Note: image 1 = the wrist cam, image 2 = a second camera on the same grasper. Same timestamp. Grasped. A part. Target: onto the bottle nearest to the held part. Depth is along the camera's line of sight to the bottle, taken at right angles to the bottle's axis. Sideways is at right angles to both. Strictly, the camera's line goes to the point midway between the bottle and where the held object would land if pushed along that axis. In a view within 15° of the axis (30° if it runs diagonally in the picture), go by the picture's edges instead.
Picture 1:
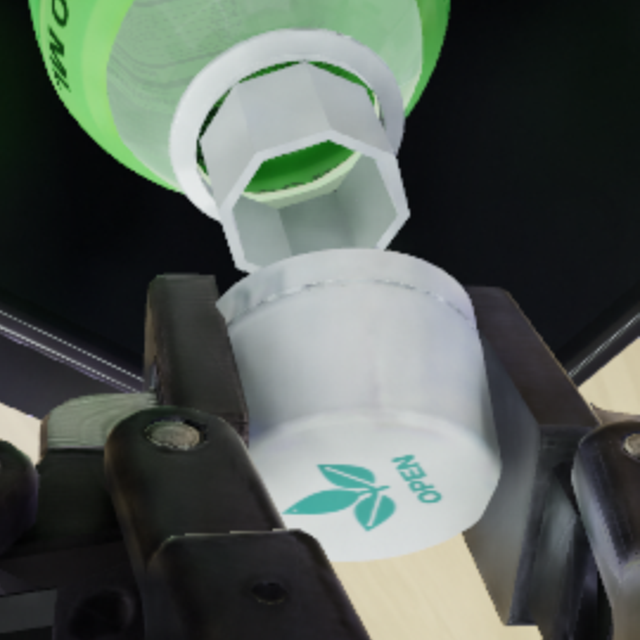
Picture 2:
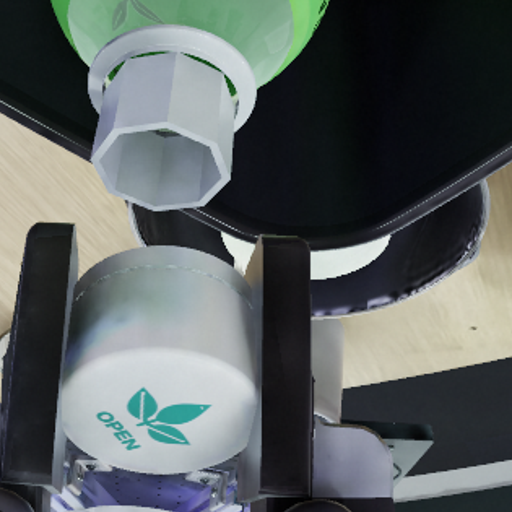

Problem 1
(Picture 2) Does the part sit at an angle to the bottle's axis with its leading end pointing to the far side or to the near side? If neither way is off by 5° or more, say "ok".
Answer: Far side
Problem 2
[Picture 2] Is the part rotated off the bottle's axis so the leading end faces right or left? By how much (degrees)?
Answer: Left, 4°
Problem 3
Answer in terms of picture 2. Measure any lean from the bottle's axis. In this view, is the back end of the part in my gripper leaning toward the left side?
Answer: No
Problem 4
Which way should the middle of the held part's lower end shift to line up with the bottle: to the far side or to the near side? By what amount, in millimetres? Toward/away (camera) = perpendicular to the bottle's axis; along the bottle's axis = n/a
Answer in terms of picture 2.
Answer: Near side, 2.5 mm
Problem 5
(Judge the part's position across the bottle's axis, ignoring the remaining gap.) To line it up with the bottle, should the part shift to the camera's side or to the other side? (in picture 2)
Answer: the camera's side
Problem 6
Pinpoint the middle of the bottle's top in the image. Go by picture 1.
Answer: (313, 213)
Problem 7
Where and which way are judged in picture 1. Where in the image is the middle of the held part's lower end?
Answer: (334, 332)
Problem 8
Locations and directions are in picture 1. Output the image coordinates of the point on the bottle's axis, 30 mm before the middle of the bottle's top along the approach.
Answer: (366, 367)
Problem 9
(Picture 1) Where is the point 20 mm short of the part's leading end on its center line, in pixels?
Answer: (354, 489)
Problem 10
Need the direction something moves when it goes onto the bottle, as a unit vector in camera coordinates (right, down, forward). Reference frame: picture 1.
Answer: [-0.04, -0.61, 0.79]
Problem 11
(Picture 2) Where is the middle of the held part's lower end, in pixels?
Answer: (162, 314)
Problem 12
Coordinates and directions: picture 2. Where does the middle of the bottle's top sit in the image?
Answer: (160, 169)
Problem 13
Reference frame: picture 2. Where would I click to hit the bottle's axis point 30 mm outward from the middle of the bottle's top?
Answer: (139, 319)
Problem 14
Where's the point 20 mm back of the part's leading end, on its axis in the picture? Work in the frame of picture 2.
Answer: (159, 415)
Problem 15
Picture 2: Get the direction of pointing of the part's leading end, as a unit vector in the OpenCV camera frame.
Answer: [0.01, -0.54, 0.84]
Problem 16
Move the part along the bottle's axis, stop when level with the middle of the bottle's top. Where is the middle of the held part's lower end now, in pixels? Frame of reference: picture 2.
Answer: (178, 180)
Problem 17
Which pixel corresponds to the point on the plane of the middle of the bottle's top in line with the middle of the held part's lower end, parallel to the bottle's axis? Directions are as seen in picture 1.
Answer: (290, 196)
